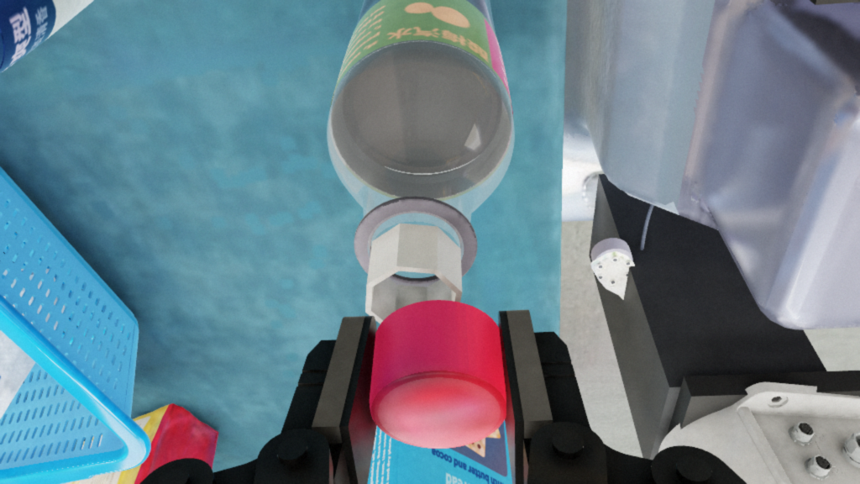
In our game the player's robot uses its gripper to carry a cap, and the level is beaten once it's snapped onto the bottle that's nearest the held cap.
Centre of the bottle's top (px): (413, 302)
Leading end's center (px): (438, 343)
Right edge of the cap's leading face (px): (501, 344)
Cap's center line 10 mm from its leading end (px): (438, 379)
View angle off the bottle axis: 45.8 deg
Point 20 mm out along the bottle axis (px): (409, 368)
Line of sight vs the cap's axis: 50.6 deg
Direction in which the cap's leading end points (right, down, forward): [0.00, -0.66, 0.75]
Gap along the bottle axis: 9.8 mm
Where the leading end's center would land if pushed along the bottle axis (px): (438, 313)
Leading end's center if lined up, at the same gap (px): (411, 332)
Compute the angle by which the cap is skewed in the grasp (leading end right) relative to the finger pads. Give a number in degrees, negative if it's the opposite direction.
-0.8
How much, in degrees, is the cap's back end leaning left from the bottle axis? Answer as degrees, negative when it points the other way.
-0.7
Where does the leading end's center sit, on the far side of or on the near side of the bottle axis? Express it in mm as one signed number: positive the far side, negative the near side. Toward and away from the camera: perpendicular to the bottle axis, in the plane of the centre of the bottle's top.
3.6
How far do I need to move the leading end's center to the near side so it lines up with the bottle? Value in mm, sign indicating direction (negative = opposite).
3.6
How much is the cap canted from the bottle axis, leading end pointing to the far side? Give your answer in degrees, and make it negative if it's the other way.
-1.1
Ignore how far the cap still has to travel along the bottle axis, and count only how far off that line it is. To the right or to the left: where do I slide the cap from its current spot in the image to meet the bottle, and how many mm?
To the left, 6.3 mm
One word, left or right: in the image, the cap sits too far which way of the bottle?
right
